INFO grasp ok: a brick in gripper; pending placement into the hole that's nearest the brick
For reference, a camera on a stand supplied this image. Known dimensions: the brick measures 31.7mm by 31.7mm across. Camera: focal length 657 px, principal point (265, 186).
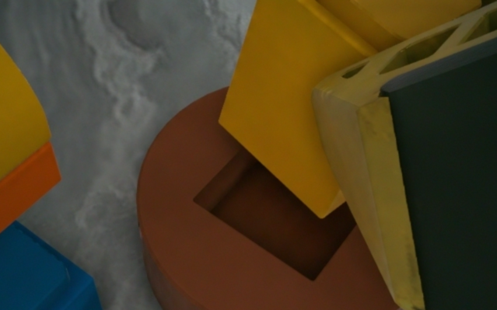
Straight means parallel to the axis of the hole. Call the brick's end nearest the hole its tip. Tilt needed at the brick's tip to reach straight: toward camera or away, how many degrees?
Away, 7°
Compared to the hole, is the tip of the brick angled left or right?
Left.
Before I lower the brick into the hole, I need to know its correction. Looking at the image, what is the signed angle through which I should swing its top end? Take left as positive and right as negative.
9°
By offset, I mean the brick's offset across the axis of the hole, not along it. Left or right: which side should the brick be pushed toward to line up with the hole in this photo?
left
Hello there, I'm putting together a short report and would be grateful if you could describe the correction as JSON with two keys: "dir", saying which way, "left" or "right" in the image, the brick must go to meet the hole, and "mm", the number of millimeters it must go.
{"dir": "left", "mm": 2.2}
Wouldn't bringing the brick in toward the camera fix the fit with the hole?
Yes
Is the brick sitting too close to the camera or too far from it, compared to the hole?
Too far
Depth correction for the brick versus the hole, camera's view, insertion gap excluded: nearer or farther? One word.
nearer
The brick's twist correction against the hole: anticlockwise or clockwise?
The twist correction is anticlockwise.
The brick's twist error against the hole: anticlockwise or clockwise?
The twist error is clockwise.
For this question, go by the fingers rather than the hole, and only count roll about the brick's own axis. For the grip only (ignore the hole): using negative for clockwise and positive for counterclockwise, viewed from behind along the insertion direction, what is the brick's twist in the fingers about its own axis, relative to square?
-9°
